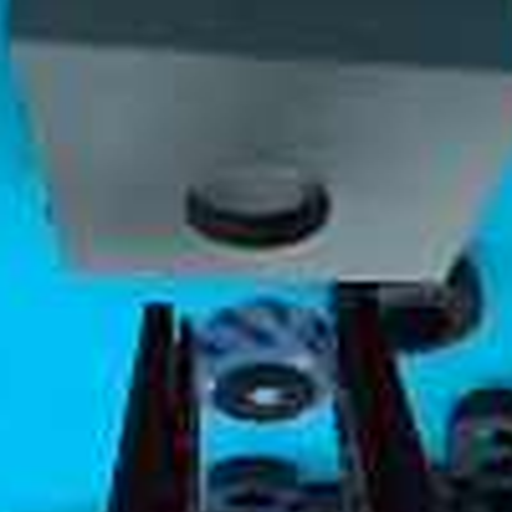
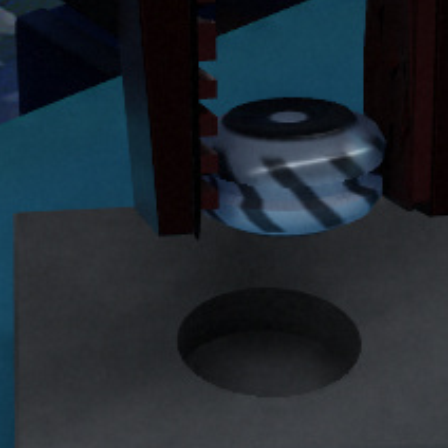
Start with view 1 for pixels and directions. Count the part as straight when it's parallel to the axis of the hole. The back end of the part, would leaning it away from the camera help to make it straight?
Yes
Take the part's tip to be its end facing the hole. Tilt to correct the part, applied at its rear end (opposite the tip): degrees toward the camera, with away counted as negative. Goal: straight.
-12°
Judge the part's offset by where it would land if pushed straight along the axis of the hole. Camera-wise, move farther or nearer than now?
Nearer
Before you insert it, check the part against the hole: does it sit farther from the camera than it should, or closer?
Farther
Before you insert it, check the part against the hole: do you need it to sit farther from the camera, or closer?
Closer
